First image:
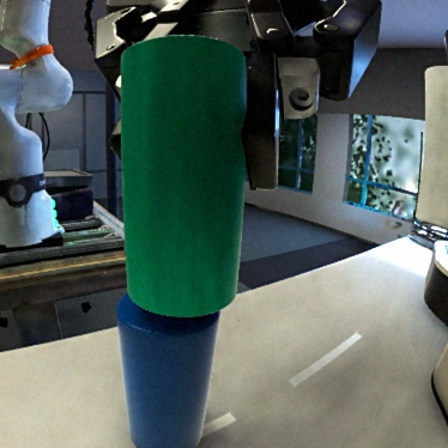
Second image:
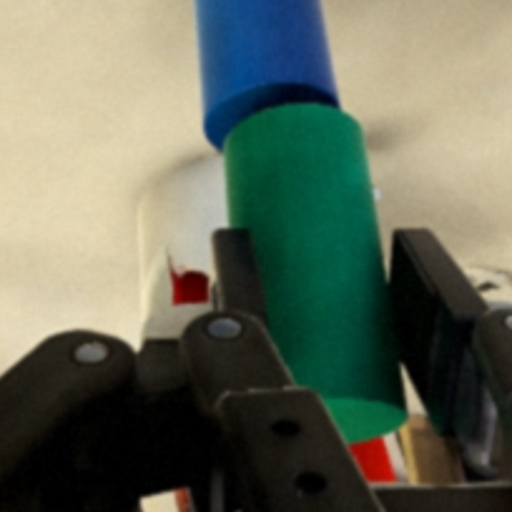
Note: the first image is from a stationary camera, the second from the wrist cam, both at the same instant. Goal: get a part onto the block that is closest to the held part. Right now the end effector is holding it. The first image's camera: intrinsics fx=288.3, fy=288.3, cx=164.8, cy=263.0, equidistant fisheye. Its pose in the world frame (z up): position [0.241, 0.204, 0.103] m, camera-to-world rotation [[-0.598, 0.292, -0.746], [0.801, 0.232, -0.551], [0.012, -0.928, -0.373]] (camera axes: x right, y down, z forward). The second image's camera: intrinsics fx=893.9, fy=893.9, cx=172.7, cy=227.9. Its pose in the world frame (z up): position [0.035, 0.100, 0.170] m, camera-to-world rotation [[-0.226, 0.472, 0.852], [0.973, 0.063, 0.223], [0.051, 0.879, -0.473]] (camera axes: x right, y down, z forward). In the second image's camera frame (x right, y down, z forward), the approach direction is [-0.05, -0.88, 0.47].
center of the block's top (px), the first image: (168, 304)
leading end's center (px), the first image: (182, 289)
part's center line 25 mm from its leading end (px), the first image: (183, 197)
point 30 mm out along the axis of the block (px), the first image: (170, 198)
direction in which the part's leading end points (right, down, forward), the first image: [0.01, 0.93, 0.36]
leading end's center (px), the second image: (292, 143)
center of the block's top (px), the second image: (272, 125)
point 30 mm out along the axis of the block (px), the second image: (288, 249)
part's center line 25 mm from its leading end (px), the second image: (304, 249)
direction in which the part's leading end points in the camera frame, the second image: [-0.03, -0.88, 0.48]
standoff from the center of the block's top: 5.3 mm
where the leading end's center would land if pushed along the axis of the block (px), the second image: (289, 123)
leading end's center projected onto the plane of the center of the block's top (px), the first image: (181, 306)
